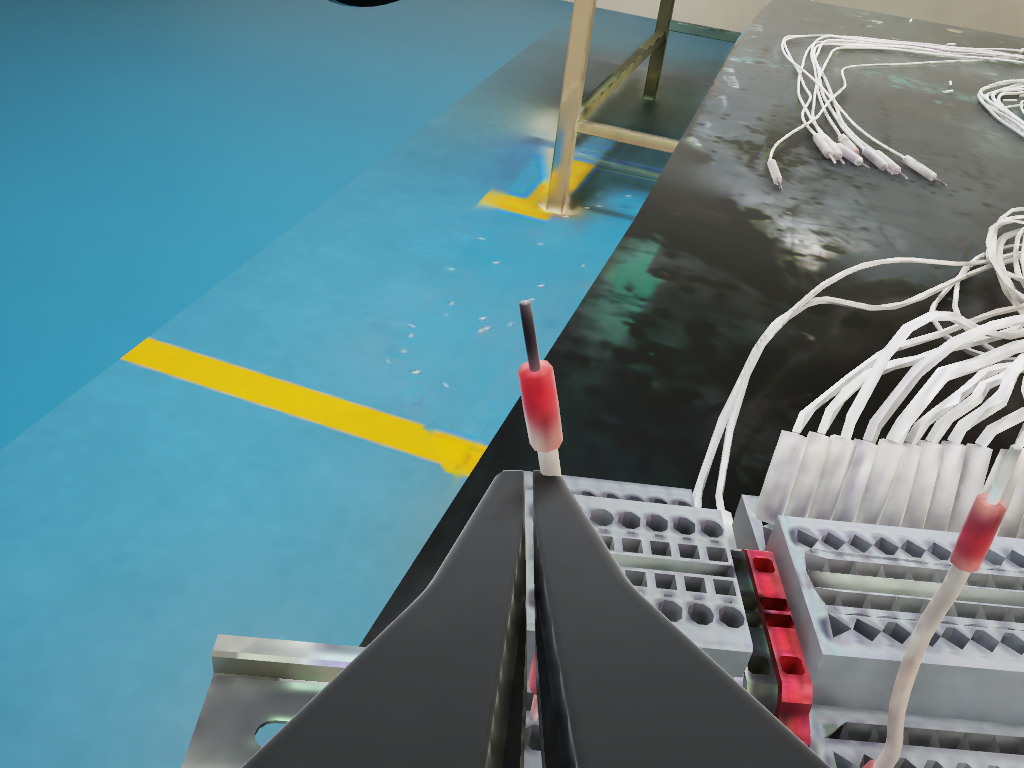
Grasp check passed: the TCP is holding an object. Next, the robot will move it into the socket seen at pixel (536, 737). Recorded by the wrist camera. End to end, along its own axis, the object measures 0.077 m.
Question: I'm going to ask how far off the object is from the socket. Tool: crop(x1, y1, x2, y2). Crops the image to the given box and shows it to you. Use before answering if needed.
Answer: crop(430, 538, 660, 768)
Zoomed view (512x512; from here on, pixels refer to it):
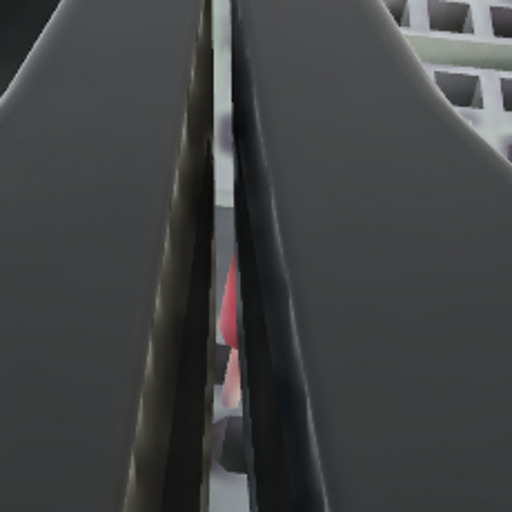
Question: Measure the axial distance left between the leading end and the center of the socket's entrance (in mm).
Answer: 1
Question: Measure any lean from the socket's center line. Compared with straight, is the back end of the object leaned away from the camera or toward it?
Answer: Toward the camera
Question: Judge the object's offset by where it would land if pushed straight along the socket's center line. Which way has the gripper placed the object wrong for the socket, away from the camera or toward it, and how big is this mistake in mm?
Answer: Away from the camera, 2 mm.
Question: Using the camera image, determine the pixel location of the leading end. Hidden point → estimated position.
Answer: [231, 401]
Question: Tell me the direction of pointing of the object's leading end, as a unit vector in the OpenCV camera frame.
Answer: [0.04, 0.79, 0.61]
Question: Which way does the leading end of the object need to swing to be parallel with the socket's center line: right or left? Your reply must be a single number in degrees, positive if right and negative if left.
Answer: -8
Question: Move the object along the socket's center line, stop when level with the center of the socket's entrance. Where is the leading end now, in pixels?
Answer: [229, 415]
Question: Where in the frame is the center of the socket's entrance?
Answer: [236, 444]
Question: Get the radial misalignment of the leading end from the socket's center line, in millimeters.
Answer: 2
